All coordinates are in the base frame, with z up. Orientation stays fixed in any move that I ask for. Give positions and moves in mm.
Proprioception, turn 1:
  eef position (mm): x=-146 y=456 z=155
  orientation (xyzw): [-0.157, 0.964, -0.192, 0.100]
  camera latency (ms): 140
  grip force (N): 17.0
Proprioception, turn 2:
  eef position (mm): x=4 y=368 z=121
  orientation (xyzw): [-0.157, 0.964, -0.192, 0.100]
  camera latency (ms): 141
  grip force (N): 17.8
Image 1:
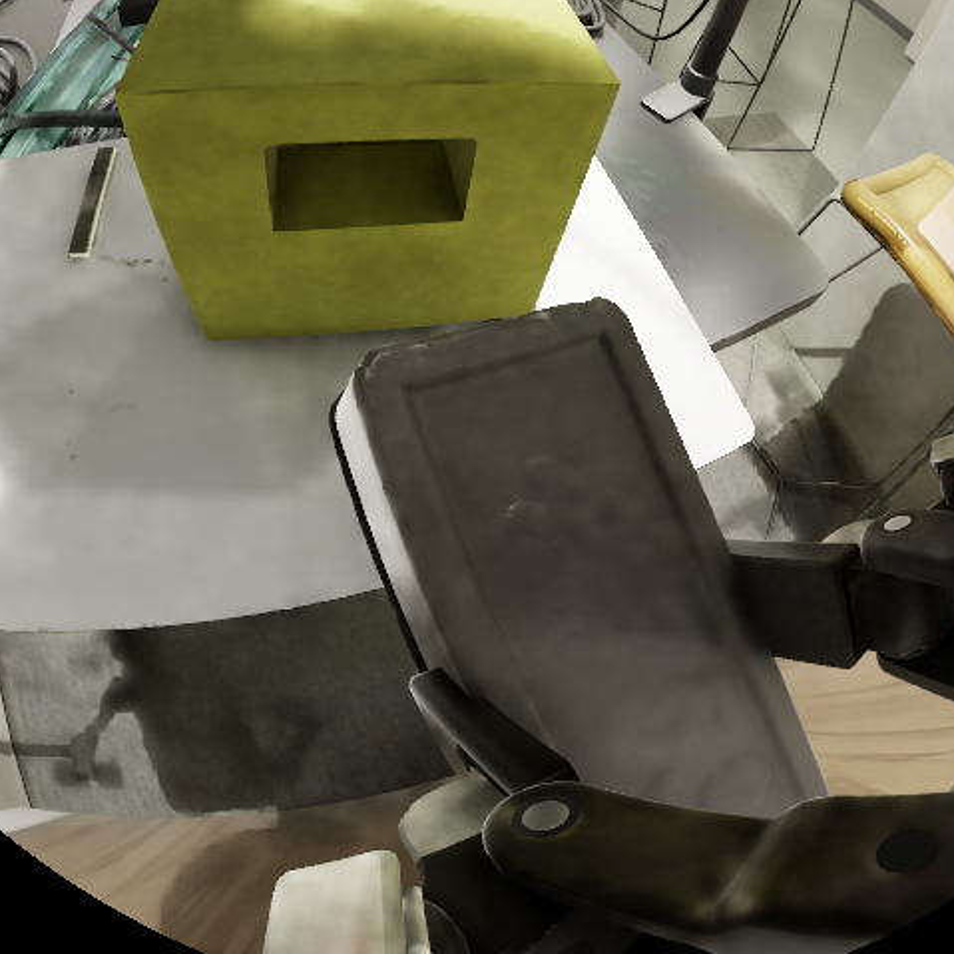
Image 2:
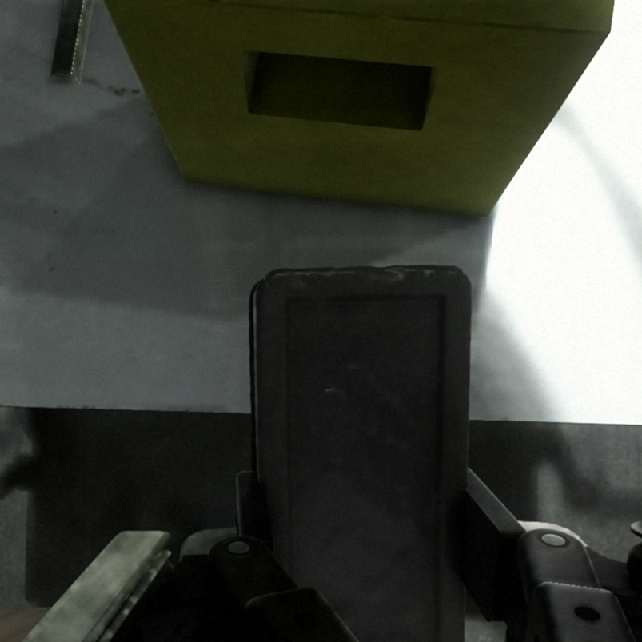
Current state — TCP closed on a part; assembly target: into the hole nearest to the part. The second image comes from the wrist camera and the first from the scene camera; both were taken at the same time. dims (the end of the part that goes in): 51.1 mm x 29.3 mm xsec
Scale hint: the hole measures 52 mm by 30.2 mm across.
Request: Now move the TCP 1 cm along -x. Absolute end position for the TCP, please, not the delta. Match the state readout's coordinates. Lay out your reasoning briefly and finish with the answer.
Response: Now at x=4 y=368 z=121
Move by x=-10 y=0 z=0
x: 4 - 10 = -6
y: 368 + 0 = 368
z: 121 + 0 = 121
Final answer: x=-6 y=368 z=121
